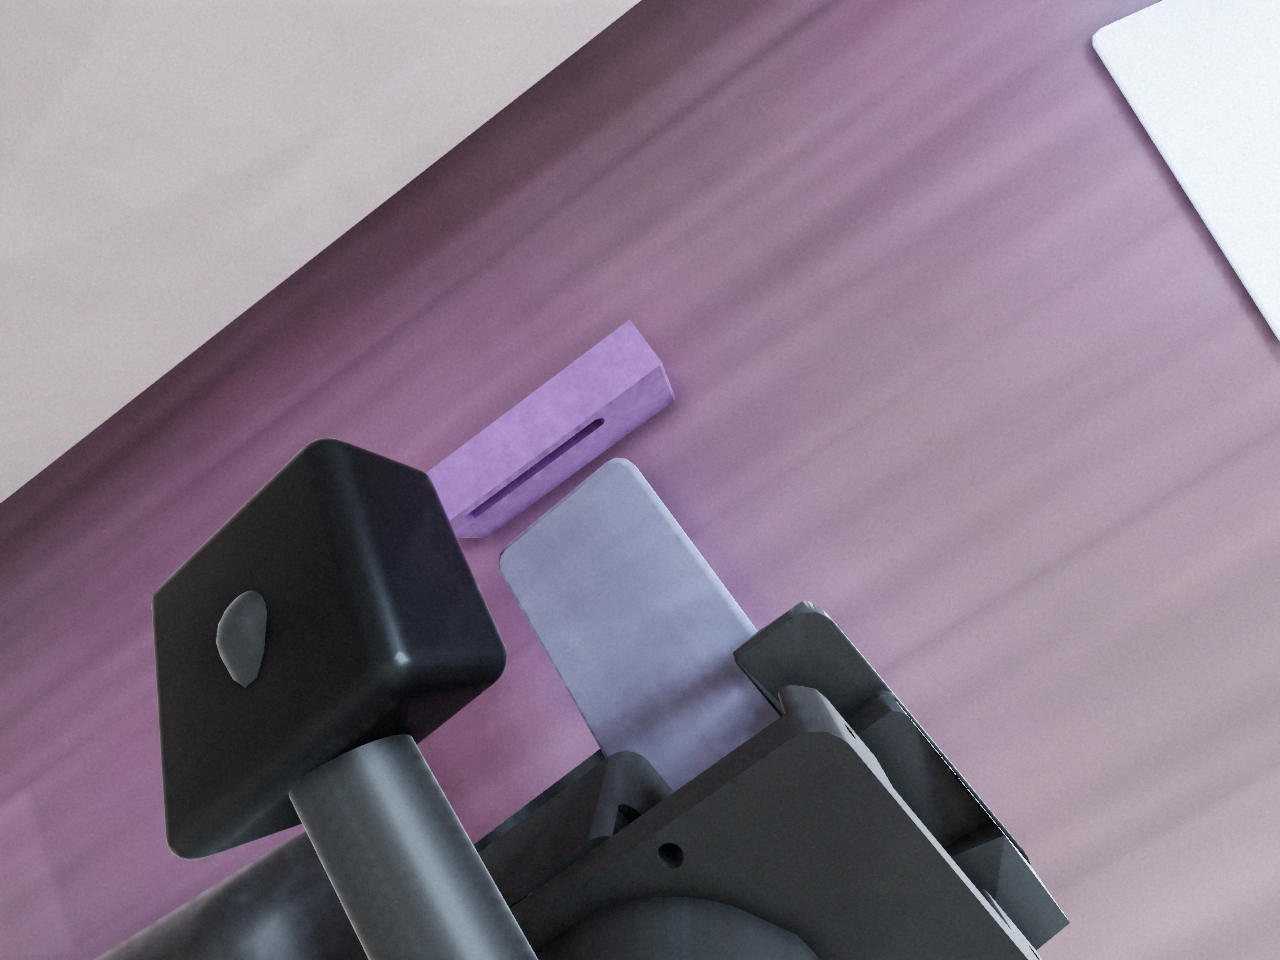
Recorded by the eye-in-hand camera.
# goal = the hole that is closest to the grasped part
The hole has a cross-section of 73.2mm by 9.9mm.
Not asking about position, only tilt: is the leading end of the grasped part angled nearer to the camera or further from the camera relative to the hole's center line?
further

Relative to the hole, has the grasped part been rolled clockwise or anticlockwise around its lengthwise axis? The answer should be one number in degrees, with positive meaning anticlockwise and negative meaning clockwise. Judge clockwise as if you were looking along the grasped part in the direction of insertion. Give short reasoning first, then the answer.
Across its leading end, its midline runs from [500, 552] to [616, 455]
Matched to the hole, that would run from [496, 552] to [618, 457]
So it's rolled about 5° anticlockwise
Answer: 5

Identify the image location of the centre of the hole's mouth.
[533, 470]

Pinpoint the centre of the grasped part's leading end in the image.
[557, 505]

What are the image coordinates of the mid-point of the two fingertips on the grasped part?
[691, 704]

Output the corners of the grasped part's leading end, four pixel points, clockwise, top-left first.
[495, 552], [613, 454], [619, 457], [504, 552]

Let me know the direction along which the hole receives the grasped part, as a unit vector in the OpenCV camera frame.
[-0.56, -0.80, 0.20]

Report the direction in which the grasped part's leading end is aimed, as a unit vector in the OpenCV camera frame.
[-0.56, -0.76, 0.32]

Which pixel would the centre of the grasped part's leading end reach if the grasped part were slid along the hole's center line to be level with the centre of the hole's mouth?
[534, 470]

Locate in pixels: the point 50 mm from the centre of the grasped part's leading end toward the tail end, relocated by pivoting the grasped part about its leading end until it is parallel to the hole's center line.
[623, 608]

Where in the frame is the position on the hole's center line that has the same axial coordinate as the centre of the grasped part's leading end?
[556, 505]
